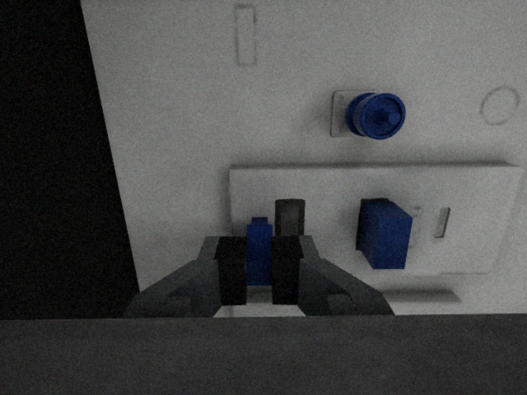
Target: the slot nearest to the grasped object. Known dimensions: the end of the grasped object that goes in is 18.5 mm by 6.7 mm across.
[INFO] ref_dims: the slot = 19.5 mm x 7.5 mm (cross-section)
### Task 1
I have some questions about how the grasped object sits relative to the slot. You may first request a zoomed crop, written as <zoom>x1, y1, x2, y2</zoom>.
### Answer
<zoom>200, 180, 320, 300</zoom>
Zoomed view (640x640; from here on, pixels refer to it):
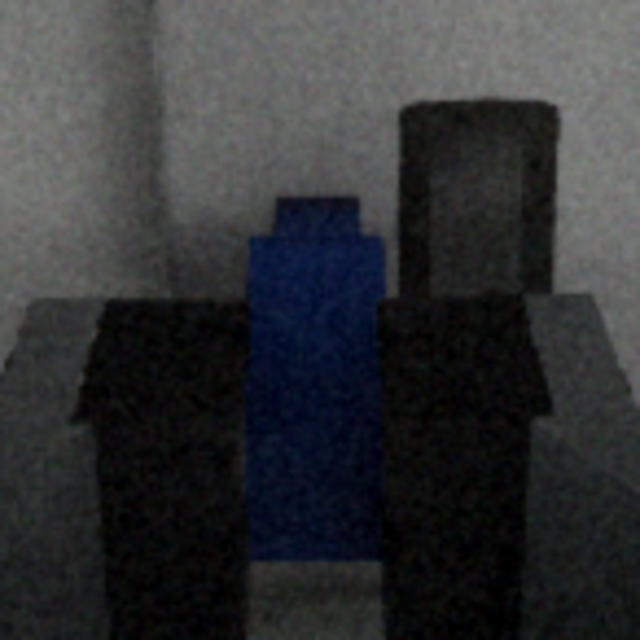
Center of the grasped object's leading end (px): (317, 299)
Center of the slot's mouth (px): (476, 244)
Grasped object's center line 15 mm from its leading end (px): (315, 402)
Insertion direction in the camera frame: [0.01, -0.33, 0.94]

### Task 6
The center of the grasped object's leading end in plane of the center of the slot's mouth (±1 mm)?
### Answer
Yes
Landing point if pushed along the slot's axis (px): (317, 296)

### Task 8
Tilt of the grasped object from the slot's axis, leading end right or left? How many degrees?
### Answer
1° left

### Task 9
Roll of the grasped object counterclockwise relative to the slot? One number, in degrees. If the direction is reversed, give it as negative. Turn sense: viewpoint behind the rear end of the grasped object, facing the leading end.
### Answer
-1

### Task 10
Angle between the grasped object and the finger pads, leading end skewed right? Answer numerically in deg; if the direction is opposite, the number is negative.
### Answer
0

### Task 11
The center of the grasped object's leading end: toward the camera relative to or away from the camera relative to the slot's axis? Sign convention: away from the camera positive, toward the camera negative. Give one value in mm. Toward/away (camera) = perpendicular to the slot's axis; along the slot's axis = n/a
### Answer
4.0

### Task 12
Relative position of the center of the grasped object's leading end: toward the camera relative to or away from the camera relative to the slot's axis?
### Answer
Away

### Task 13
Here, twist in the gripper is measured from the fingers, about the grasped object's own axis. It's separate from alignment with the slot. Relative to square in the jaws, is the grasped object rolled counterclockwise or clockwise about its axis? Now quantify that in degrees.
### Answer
1° clockwise
